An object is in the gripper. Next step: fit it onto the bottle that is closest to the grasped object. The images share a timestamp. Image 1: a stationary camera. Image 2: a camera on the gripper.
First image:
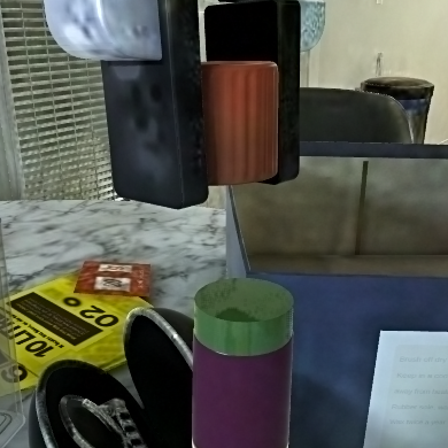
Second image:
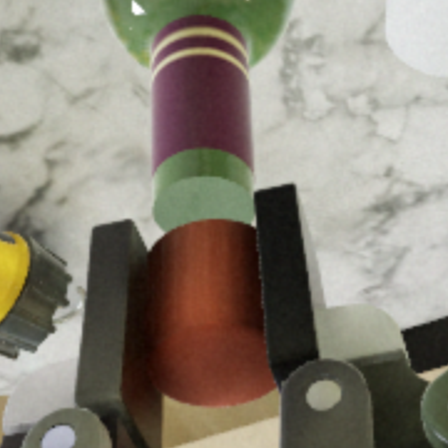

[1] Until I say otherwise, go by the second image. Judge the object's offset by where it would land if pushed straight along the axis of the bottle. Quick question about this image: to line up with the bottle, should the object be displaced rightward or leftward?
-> It should be displaced leftward.
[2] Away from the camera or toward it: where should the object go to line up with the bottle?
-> Away from it
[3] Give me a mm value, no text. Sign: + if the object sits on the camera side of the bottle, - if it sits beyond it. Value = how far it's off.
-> 12.3
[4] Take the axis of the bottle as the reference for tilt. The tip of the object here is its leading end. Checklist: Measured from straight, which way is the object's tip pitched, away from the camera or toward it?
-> The tip is pitched 3° away from the camera.
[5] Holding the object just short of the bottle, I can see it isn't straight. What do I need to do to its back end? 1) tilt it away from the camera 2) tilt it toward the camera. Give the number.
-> 1
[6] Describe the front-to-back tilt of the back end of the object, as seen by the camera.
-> Leaning toward the camera
